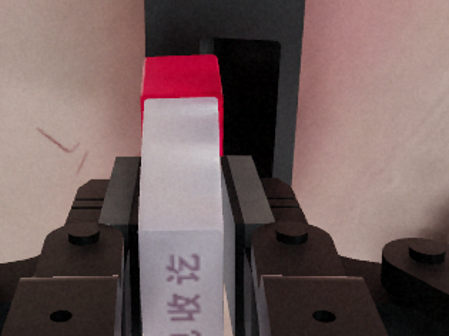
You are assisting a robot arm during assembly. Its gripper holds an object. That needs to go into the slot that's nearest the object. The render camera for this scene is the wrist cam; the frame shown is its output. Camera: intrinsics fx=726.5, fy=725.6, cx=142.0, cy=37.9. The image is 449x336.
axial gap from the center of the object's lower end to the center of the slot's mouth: 9 mm
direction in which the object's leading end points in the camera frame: [0.04, -0.37, 0.93]

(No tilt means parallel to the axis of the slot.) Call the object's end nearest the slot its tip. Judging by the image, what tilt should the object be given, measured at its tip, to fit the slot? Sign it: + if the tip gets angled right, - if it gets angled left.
9°
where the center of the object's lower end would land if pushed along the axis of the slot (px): x=187, y=109

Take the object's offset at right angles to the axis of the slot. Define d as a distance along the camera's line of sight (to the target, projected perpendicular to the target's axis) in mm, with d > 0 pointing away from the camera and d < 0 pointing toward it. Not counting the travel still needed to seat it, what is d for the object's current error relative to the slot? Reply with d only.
3

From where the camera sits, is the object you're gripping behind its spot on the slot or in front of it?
Behind

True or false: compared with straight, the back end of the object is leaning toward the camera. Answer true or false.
true
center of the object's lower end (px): x=182, y=125
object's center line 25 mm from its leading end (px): x=182, y=181
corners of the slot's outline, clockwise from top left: x=199, y=35, x=281, y=41, x=272, y=183, x=197, y=175
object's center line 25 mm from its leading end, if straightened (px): x=162, y=182

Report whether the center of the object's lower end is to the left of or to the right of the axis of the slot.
left

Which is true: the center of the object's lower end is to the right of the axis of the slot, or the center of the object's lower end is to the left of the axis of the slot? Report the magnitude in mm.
12 mm left
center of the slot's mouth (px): x=237, y=111
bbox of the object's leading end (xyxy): [143, 53, 217, 192]

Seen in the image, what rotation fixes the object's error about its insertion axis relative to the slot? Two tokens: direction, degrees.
clockwise 2

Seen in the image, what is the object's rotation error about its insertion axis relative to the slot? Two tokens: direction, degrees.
anticlockwise 2
